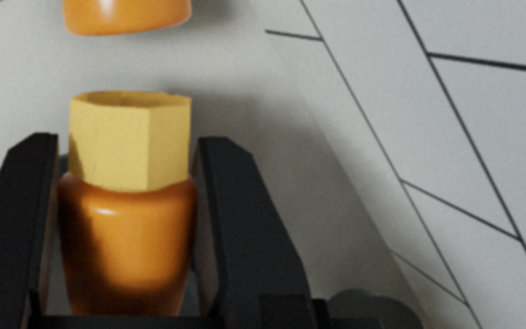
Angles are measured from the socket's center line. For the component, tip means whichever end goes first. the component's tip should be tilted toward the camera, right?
yes
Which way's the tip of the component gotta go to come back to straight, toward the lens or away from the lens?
Toward
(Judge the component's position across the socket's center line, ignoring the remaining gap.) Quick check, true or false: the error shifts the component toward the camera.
True
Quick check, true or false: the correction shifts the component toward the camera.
False
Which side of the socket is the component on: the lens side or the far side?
the lens side
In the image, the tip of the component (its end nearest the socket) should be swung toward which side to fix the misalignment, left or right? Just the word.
left
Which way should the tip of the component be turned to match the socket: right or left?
Left
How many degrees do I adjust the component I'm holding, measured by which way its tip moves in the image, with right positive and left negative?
-9°
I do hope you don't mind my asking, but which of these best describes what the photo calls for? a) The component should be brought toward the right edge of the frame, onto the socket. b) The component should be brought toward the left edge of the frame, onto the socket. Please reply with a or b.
a
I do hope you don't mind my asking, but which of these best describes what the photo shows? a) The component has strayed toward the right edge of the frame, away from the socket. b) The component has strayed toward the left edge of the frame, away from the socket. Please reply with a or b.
b
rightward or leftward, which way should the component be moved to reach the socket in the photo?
rightward
